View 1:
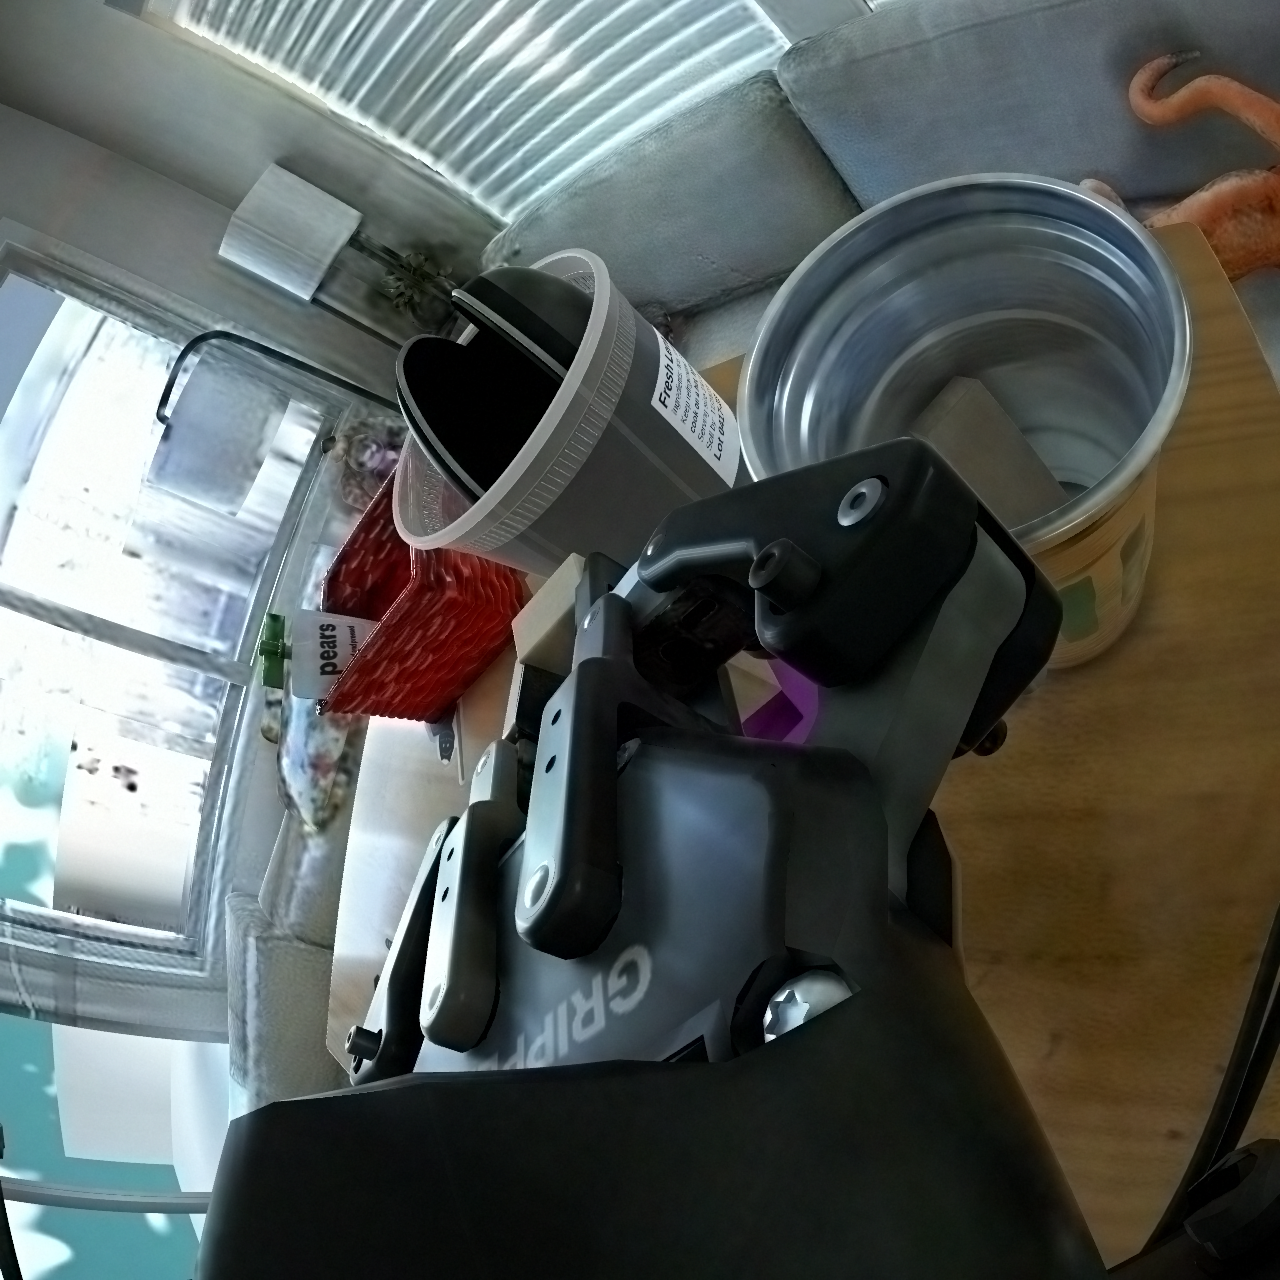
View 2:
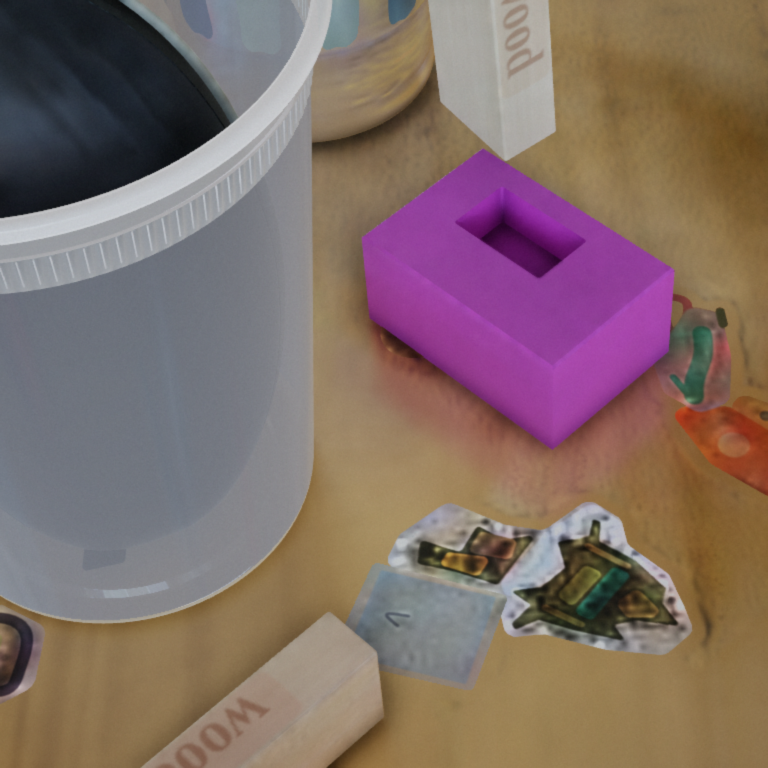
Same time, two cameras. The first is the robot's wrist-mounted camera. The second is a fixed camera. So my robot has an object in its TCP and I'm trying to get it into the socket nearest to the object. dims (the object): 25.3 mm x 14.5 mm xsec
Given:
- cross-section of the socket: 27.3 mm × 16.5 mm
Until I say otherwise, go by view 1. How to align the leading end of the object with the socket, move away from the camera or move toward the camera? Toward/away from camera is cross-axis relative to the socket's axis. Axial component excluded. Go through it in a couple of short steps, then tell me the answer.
View 1: leading end at (743, 697), socket at (764, 729)
View 2: leading end at (497, 116), socket at (520, 231)
Let g be the gap along the axis, d the offset away from view 1's camera, and s the offset downward in view 1
s ≈ -7.3 mm
In view 1 it looks 9.3 mm out along the axis: 0.56 g + 0.83 d + 0.02 s = 9.3
In view 2 it looks 26.0 mm out along the axis: 0.7 g - 0.68 d - 0.21 s = 26.0
Solving: g = 27.8 mm, d = -7.4 mm
=> away
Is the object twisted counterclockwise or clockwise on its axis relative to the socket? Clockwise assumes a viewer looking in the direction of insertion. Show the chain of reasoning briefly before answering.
Across its leading end, its midline runs from (714, 721) to (773, 671)
Matched to the socket, that would run from (717, 726) to (770, 666)
So it's rolled about 10° clockwise
=> clockwise
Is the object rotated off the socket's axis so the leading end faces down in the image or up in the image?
down
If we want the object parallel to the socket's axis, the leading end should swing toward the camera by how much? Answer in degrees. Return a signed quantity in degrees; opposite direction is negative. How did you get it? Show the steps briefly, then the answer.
If it were straight, the object would be seen about 37° from end-on
It's seen about 41° from end-on
Its rear end leans 41 - 37 = 4° away from the camera, so its leading end points toward the camera
=> -4
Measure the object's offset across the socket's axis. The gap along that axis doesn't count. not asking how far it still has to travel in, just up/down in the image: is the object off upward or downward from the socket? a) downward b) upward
b
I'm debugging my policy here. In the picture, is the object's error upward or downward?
Upward
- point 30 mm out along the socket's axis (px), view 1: (713, 711)
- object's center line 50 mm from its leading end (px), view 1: (625, 644)
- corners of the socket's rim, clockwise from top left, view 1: (777, 685), (804, 717), (750, 773), (726, 740)
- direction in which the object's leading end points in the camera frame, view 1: [0.71, 0.33, 0.63]
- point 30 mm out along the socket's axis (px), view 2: (518, 136)
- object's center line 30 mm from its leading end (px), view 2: (488, 18)
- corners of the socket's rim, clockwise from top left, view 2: (453, 222), (501, 186), (587, 240), (538, 278)
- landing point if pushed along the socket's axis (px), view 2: (499, 204)
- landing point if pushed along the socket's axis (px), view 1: (788, 715)
